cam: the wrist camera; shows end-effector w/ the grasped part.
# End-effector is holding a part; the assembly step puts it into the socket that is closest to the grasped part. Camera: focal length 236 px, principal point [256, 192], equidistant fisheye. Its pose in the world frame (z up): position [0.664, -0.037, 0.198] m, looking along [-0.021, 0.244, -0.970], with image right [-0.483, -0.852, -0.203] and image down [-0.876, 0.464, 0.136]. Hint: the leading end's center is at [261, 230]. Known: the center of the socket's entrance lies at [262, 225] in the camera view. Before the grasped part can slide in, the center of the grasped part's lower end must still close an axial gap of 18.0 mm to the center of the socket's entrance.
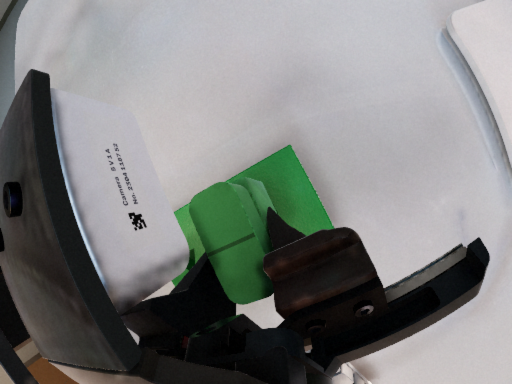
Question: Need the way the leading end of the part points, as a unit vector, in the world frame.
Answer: [-0.19, 0.01, -0.98]
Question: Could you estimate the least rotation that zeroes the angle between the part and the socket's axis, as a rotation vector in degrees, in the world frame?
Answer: [-1, -11, 0]
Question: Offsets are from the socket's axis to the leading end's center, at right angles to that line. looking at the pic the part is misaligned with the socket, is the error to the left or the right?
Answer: to the right
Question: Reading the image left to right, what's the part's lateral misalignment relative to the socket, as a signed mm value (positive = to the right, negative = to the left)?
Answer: +2.9 mm
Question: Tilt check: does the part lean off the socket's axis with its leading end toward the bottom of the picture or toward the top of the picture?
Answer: down
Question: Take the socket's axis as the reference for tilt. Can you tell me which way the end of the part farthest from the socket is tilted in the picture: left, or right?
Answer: Left
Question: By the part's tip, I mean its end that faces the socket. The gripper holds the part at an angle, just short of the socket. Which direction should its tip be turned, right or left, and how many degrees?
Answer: Left, 4.7 degrees
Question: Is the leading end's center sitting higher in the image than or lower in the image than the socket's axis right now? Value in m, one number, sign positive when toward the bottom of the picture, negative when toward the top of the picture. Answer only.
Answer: -0.0015
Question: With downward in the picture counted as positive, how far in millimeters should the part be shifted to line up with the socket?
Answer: +1.5 mm
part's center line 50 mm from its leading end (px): [235, 243]
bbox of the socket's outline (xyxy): [225, 180, 298, 266]
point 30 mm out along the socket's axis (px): [253, 238]
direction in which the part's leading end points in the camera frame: [0.28, 0.04, 0.96]
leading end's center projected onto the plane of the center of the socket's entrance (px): [265, 224]
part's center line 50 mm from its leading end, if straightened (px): [243, 259]
